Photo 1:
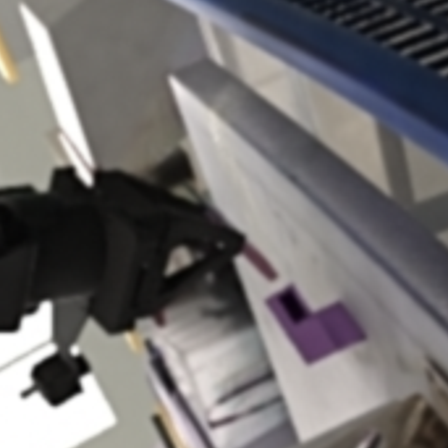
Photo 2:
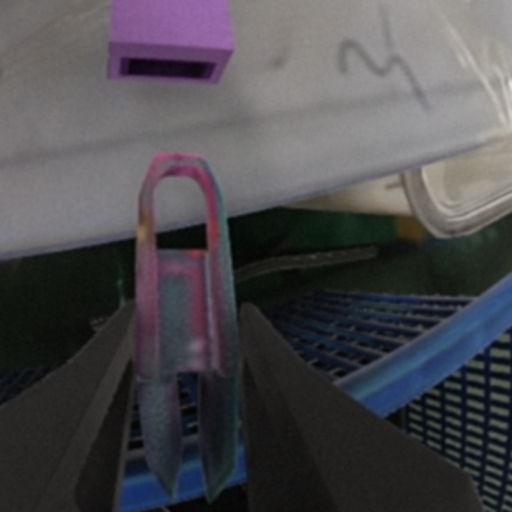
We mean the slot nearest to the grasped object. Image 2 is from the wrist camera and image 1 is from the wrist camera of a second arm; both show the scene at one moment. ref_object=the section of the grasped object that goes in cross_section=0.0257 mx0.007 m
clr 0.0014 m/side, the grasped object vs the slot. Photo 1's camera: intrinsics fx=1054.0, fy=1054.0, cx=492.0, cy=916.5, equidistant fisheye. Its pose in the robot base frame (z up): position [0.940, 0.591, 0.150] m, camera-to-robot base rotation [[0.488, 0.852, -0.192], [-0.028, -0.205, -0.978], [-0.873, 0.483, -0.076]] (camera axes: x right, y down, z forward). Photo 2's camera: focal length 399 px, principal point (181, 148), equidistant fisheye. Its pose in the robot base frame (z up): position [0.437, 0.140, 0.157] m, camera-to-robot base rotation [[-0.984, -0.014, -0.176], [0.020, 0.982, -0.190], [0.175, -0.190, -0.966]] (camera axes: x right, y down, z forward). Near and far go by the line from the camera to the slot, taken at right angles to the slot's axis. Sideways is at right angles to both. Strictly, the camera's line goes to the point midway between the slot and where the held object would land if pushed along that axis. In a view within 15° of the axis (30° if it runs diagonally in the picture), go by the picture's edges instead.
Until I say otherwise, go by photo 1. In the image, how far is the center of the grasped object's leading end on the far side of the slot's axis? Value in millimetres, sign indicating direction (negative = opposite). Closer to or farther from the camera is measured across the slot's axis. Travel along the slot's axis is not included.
2
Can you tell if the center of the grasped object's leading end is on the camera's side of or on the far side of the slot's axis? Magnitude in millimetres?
2 mm to the far side
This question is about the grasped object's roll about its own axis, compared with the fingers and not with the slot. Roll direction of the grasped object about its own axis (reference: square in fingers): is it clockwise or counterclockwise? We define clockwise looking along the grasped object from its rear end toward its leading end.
Clockwise
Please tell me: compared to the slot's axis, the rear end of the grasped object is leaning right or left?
Left
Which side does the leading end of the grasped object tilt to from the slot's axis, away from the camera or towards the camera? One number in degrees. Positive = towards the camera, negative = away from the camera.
-2
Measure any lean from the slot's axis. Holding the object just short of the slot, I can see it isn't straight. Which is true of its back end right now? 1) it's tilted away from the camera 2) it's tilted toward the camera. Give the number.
2
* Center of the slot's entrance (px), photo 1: (292, 306)
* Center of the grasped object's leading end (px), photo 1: (271, 273)
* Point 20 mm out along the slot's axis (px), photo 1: (281, 288)
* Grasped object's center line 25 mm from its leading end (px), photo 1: (252, 254)
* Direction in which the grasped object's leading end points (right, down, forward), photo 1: [0.30, 0.00, 0.95]
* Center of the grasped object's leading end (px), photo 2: (178, 158)
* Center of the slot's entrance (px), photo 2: (167, 68)
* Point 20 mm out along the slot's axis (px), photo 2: (169, 117)
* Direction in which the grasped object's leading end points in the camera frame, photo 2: [-0.04, -0.86, 0.51]
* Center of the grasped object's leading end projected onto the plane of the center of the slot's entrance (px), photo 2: (173, 68)
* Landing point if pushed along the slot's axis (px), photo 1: (291, 304)
